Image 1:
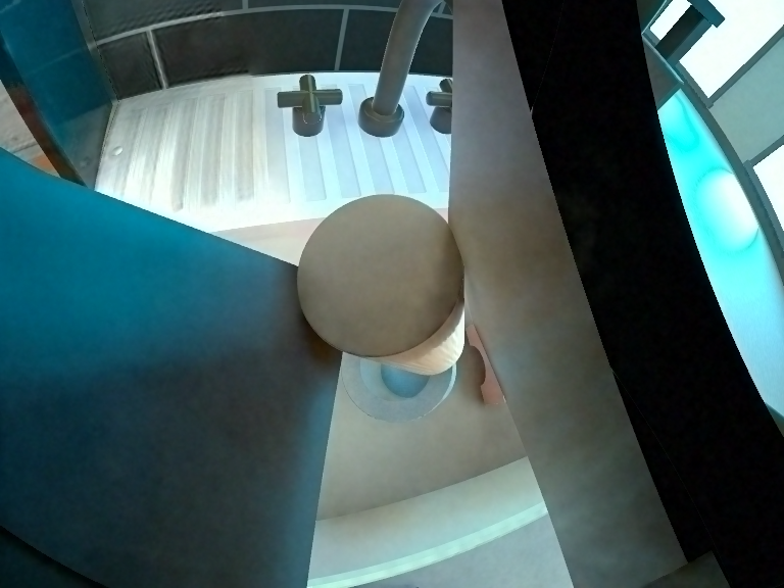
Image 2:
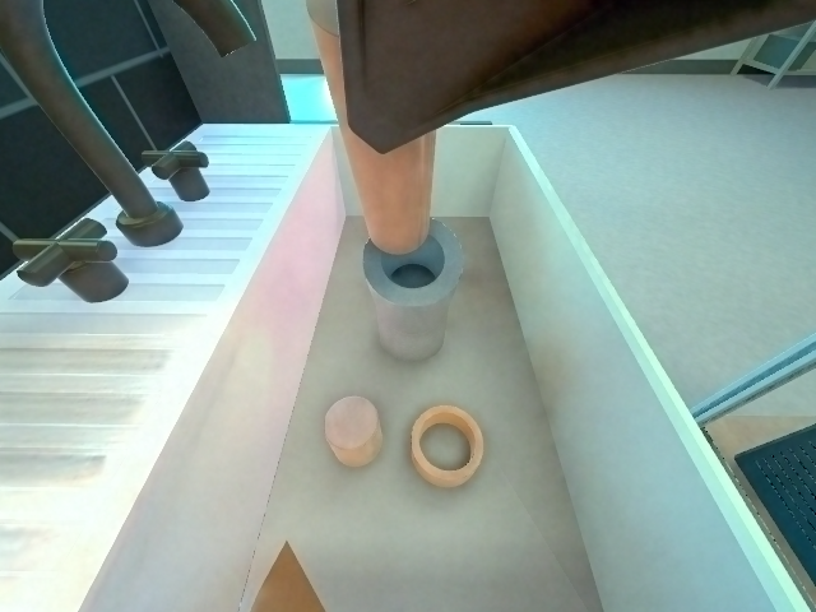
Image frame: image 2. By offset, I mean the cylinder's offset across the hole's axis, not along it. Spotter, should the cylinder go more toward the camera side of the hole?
Yes
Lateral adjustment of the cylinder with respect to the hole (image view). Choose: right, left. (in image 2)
Right
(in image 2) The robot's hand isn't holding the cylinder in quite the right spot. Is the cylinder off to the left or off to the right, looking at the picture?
It's off to the left.
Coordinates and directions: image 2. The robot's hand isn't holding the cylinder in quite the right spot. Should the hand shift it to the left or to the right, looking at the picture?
It should shift it to the right.
